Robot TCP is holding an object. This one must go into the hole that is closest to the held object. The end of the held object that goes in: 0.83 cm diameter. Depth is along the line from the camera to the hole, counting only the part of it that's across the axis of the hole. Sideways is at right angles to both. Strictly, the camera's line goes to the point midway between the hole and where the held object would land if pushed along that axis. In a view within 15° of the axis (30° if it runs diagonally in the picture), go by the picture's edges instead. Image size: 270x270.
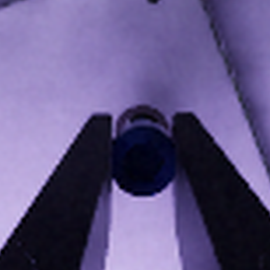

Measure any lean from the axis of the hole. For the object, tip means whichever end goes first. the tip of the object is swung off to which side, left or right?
left

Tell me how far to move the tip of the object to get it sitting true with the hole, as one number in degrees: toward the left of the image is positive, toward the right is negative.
-3°

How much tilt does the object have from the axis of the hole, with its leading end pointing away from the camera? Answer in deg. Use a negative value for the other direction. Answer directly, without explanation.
8
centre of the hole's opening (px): (142, 131)
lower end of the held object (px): (141, 136)
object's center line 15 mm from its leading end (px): (140, 148)
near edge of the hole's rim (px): (149, 114)
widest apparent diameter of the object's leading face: 37 px
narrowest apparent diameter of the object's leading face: 36 px
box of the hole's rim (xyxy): [123, 113, 160, 150]
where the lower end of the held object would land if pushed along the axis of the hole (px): (143, 129)
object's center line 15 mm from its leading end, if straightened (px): (133, 156)
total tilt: 8°
